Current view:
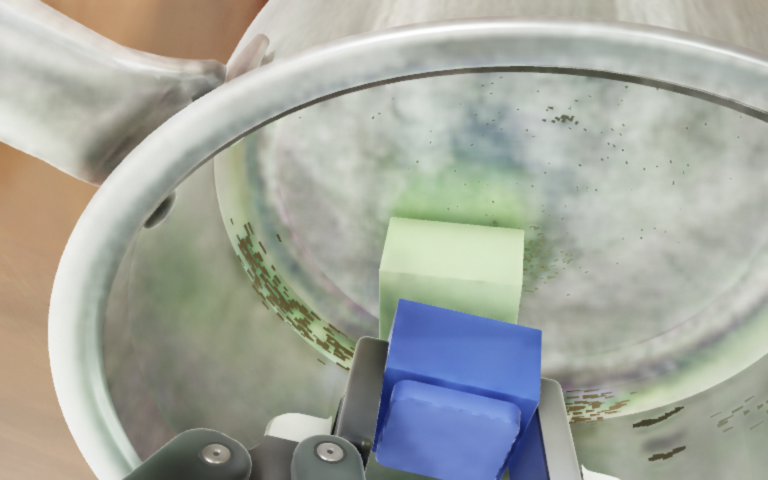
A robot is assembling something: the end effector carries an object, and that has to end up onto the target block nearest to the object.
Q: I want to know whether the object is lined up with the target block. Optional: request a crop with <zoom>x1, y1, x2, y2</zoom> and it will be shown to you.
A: <zoom>270, 140, 610, 480</zoom>
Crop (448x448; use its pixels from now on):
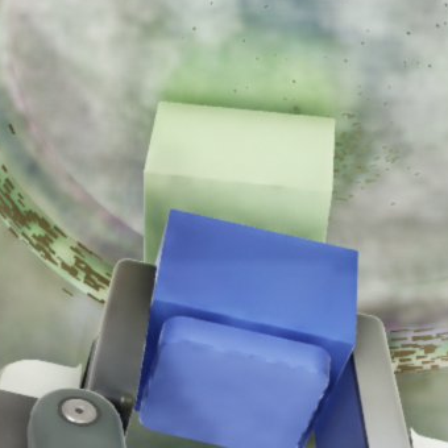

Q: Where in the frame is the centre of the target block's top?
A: [232, 247]

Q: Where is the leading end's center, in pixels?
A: [243, 286]

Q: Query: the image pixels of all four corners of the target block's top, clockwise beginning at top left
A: [143, 170], [334, 189], [314, 318], [141, 299]

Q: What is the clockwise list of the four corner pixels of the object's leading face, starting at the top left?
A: [170, 207], [359, 249], [309, 358], [140, 320]

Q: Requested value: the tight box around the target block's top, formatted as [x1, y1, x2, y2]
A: [141, 170, 334, 318]

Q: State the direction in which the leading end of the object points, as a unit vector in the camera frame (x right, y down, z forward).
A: [0.15, -0.69, 0.71]

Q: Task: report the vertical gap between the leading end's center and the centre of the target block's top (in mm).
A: 6 mm

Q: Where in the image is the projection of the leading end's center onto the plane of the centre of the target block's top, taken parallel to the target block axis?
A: [246, 259]

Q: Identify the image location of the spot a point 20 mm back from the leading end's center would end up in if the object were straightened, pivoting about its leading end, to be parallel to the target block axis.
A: [234, 378]

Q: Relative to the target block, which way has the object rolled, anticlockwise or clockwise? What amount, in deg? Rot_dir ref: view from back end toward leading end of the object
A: clockwise, 9°

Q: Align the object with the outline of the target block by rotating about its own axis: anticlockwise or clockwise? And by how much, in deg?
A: anticlockwise, 9°

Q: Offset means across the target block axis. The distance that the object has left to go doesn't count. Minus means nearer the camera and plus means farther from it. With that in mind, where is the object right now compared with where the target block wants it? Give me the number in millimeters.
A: +3 mm

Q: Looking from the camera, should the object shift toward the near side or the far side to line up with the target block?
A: Near side

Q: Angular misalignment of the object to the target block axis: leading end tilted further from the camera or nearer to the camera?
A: nearer

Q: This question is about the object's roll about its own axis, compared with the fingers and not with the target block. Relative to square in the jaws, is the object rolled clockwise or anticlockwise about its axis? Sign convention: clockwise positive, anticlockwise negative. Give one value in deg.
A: -1

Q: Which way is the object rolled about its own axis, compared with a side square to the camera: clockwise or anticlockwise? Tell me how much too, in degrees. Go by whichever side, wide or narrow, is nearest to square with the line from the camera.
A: clockwise, 8°
